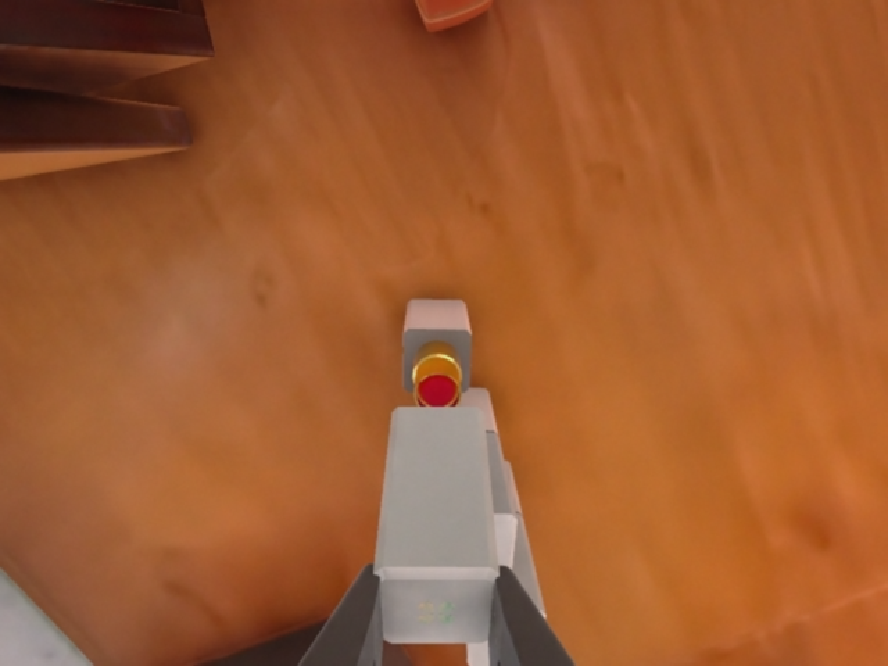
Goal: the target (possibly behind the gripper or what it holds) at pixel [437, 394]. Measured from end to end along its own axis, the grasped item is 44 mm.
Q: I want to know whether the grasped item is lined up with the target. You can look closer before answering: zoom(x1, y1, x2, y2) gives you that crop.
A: zoom(240, 306, 600, 666)
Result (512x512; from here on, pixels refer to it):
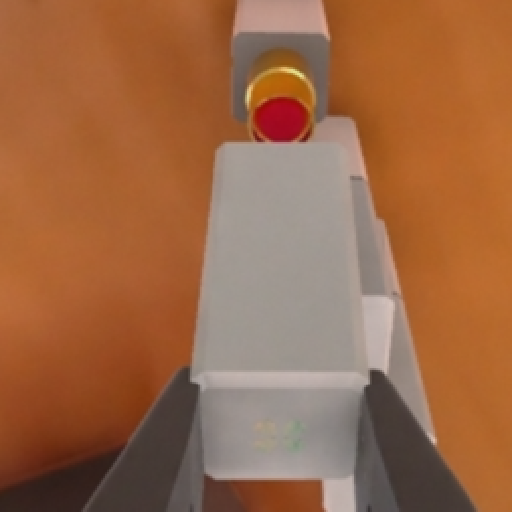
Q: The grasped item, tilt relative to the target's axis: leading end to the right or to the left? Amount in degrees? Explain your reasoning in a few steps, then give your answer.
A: Leading end at (282, 191)
30 mm back along its center line: (280, 341)
If it were straight, that would be at (284, 306)
The difference has a component of 4.6 px to the left
At about 7.36 px/mm, that's 4.6 / 7.36 = 0.6 mm
Its tail end leans asin(0.6 / 30) = 1° that way, so its leading end points to the right
Answer: 1° right
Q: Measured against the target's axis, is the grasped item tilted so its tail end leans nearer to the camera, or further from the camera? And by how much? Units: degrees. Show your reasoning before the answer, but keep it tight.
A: Leading end at (282, 191)
30 mm back along its center line: (280, 341)
If it were straight, that would be at (284, 306)
The difference has a component of 38.1 px further from the camera
At about 6.07 px/mm, that's 38.1 / 6.07 = 6.3 mm
Its tail end leans asin(6.3 / 30) = 12° that way, so its leading end points nearer to the camera
Answer: 12° further
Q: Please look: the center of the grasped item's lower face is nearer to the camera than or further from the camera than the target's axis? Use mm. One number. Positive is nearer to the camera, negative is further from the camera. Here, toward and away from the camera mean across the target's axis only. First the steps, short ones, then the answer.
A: Leading end at (282, 191), target at (282, 125)
Gap along the axis ≈ 21.9 mm
Pushed straight on, it lands at (280, 134)
Its miss has a component of 8.8 px further from the camera
Scale that way ≈ 4.66 px/mm
Offset = 8.8 / 4.66 = 1.9 mm
Answer: -1.9
